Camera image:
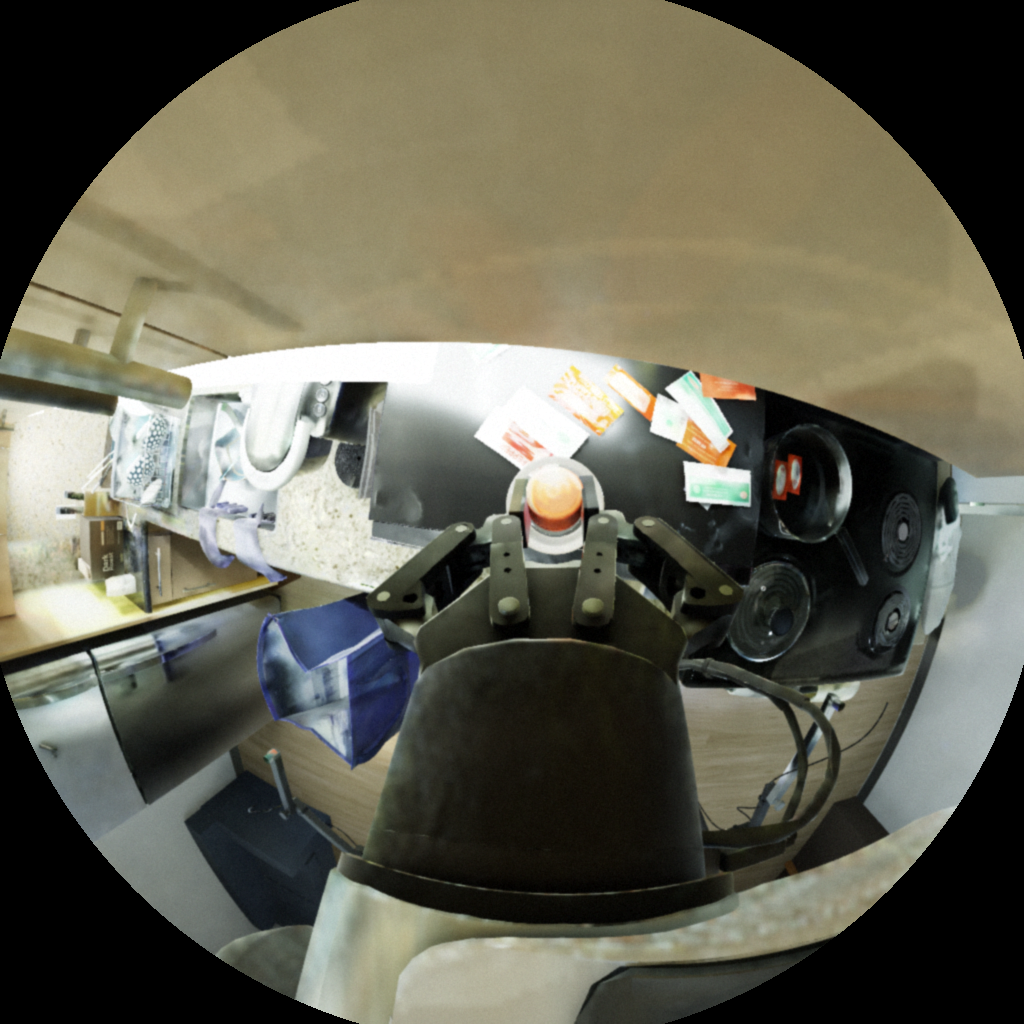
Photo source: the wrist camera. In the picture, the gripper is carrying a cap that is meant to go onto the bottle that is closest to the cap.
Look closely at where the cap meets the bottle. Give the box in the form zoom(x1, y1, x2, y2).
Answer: zoom(510, 450, 620, 560)
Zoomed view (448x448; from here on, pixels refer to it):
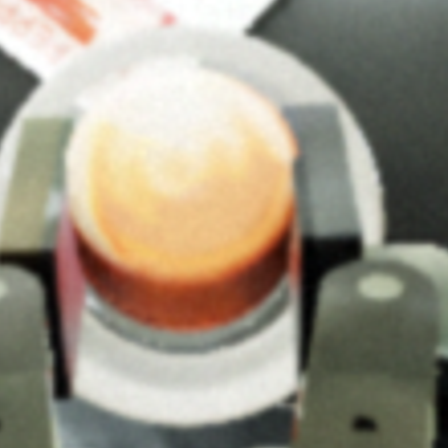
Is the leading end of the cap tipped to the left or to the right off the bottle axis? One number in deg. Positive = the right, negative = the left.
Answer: 0
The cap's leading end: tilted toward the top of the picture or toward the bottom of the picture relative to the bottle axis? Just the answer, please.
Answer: Down
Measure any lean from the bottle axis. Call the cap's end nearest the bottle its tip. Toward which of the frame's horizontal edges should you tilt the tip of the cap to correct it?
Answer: Toward the top edge
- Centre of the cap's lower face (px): (184, 224)
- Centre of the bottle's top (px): (181, 228)
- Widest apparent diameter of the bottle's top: 238 px
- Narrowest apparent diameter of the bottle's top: 234 px
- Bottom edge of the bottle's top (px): (181, 347)
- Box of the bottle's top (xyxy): [63, 109, 299, 346]
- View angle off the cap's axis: 23 degrees
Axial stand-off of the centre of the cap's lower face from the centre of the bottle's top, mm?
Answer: Can't tell exactly from nearly end-on: roughly 3 to 25 mm. A look from the side would settle it.
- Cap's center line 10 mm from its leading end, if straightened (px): (183, 224)
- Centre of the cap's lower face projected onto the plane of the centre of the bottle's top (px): (185, 223)
